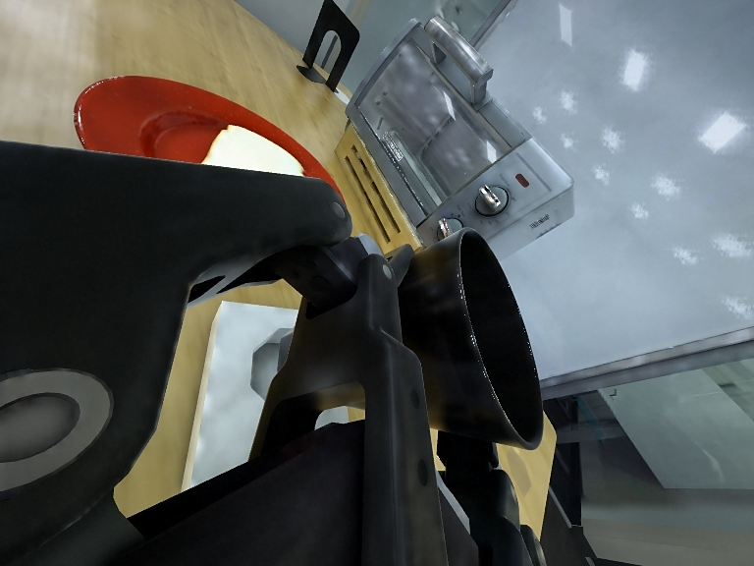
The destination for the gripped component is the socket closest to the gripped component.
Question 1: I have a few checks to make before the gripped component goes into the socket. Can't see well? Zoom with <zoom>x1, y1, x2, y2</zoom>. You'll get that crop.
<zoom>170, 140, 540, 510</zoom>
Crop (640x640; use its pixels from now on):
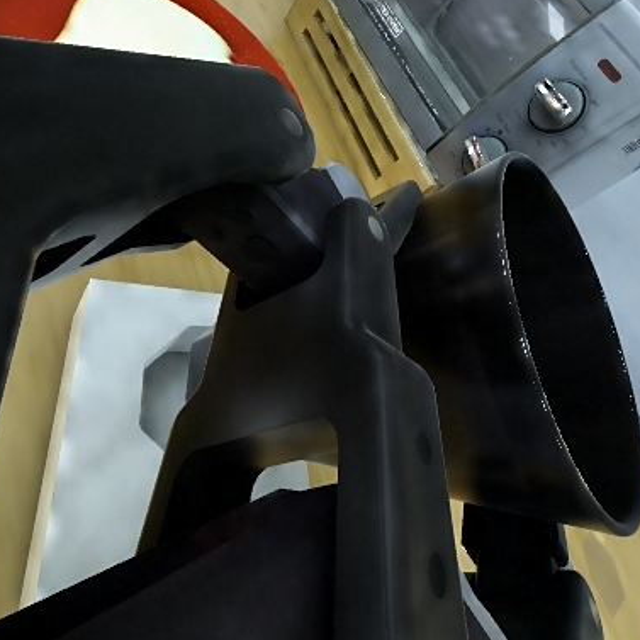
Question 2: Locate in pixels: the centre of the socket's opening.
(216, 390)
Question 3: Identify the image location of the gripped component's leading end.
(245, 373)
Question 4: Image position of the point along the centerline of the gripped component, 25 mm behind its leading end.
(281, 367)
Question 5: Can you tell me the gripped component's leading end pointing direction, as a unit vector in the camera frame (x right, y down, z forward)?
[-0.74, 0.29, 0.61]
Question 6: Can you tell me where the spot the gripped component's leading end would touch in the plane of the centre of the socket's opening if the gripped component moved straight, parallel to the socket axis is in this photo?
(236, 380)
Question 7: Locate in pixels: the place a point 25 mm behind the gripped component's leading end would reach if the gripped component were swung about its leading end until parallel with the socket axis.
(274, 353)
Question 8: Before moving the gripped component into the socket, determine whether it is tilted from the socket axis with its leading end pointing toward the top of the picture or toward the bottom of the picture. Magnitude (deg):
10 degrees up
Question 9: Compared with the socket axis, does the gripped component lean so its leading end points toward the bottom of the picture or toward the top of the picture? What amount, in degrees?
10 degrees up
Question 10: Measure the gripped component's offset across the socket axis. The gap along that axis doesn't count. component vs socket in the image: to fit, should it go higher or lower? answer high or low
low
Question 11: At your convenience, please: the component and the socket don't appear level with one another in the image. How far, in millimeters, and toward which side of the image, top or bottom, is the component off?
Toward the top, 6.2 mm
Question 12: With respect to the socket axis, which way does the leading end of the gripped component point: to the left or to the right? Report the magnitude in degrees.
10 degrees left
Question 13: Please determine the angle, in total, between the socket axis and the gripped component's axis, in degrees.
14
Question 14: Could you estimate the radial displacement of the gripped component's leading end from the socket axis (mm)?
9.5
